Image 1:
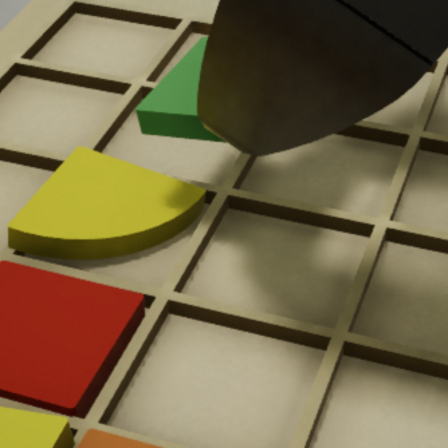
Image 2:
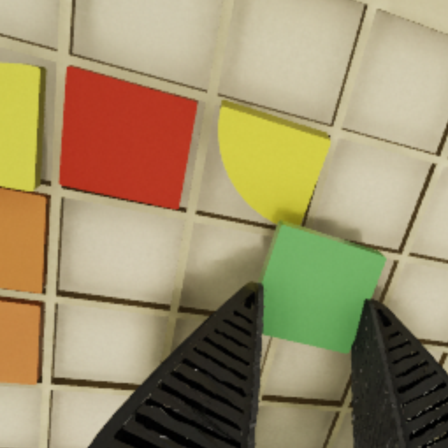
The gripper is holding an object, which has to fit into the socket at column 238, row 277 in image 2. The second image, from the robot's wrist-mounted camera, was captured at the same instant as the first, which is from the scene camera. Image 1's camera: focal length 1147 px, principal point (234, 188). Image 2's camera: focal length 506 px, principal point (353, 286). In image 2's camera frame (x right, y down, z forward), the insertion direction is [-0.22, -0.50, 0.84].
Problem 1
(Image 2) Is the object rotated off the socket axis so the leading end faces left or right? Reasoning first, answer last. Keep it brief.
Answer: Leading end at (313, 286)
10 mm back along its center line: (322, 301)
If it were straight, that would be at (320, 308)
The difference has a component of 2.6 px right
At about 4.43 px/mm, that's 2.6 / 4.43 = 0.6 mm
Its tail end leans asin(0.6 / 10) = 3° that way, so its leading end points left
=> Left

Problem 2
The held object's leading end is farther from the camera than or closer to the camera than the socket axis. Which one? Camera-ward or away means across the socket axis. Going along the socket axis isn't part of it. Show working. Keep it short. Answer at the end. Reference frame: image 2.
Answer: Image 2: leading end at (313, 286), socket at (238, 277)
Image 1: leading end at (241, 100), socket at (277, 257)
Let g be the gap along the axis, d the offset away from image 2's camera, and s the offset to the right in image 2
s ≈ 18.6 mm
In image 2 it looks 3.1 mm out along the axis: 0.49 g + 0.87 d - 0.12 s = 3.1
In image 1 it looks 27.1 mm out along the axis: 0.76 g + 0.06 d + 0.64 s = 27.1
Solving: g = 20.4 mm, d = -5.4 mm
=> Closer

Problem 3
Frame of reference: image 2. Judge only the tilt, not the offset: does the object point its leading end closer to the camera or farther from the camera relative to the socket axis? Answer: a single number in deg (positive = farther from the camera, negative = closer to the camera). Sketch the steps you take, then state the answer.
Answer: If it were straight, the object would be seen about 32° from end-on
It's seen about 23° from end-on
Its tail end leans 32 - 23 = 9° closer to the camera, so its leading end points farther from the camera
=> 9

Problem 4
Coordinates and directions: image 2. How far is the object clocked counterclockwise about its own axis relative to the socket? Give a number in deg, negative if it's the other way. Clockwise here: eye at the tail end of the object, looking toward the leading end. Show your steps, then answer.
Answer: Across its leading end, its midline runs from (295, 334) to (332, 236)
Matched to the socket, that would run from (301, 335) to (326, 234)
So it's rolled about 6° clockwise
=> -6
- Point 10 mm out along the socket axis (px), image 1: (278, 211)
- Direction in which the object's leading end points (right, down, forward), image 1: [0.17, 0.82, 0.55]
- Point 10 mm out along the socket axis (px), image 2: (239, 296)
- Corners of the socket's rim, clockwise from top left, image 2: (193, 221), (300, 241), (276, 325), (177, 312)
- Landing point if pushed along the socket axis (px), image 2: (302, 249)
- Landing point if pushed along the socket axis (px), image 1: (241, 193)

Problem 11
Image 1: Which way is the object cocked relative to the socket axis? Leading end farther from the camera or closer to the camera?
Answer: Closer

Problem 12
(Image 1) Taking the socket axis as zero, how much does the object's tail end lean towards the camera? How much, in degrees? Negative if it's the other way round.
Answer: -3
